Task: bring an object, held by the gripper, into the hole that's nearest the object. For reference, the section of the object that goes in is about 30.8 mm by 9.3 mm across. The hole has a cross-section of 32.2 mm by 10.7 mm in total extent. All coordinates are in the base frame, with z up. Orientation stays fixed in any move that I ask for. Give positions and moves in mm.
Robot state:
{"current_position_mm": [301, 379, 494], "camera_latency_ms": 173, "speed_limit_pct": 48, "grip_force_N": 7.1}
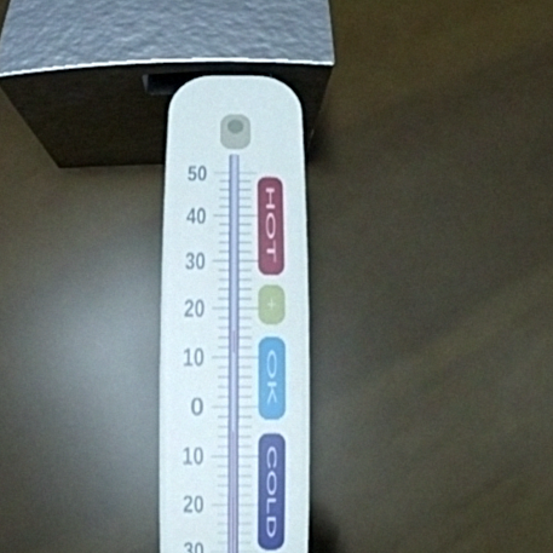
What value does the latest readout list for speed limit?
48%
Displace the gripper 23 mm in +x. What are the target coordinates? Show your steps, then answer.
Now at [301, 379, 494]
Move by [23, 0, 0]
x: 301 + 23 = 324
y: 379 + 0 = 379
z: 494 + 0 = 494
So: [324, 379, 494]
